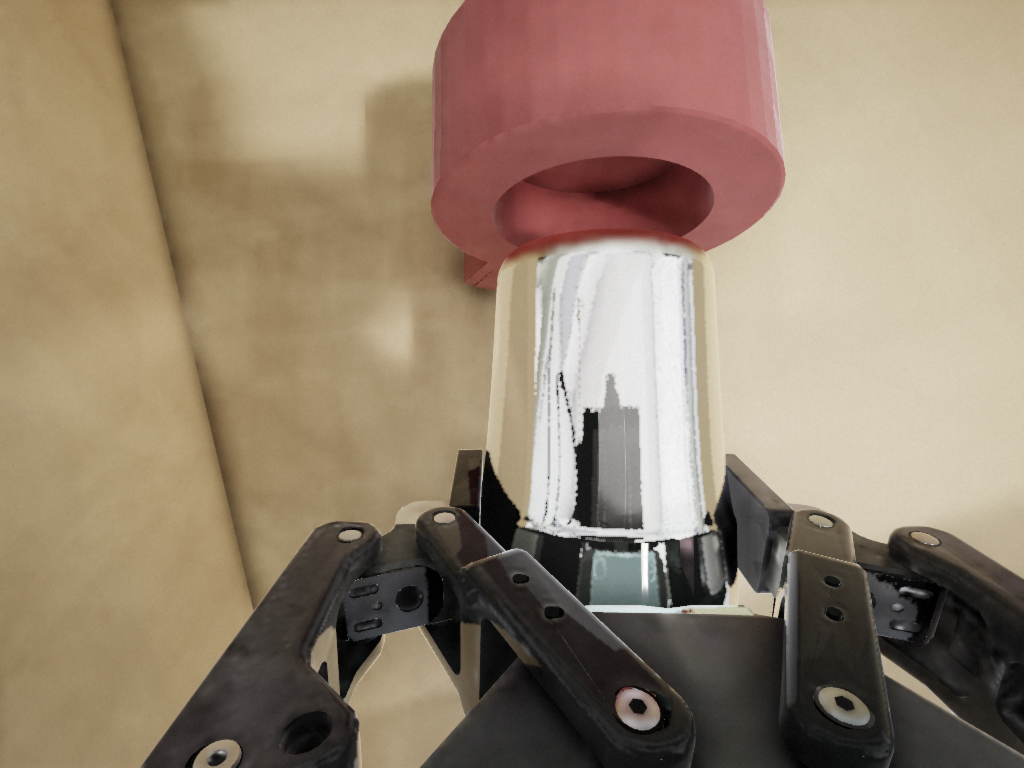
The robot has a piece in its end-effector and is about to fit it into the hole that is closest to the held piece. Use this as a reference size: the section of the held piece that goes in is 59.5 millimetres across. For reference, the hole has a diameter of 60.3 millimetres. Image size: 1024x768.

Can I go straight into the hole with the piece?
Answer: No. Swing the piece's tail end 3 degrees right and 6 degrees to the near side, pivoting on its leading end. Then guide it straight in.

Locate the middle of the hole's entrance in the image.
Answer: (599, 217)

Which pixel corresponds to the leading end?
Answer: (602, 257)

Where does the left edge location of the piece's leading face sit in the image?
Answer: (507, 261)

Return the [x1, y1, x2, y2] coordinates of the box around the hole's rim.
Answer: [492, 156, 714, 258]

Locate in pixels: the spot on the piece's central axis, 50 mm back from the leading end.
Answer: (601, 439)

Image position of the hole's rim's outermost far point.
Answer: (601, 258)

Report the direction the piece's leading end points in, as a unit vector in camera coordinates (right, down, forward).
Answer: [0.01, -1.00, 0.06]

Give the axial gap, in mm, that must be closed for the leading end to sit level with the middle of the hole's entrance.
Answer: 11.8 mm

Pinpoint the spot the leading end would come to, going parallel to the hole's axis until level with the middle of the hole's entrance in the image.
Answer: (600, 218)
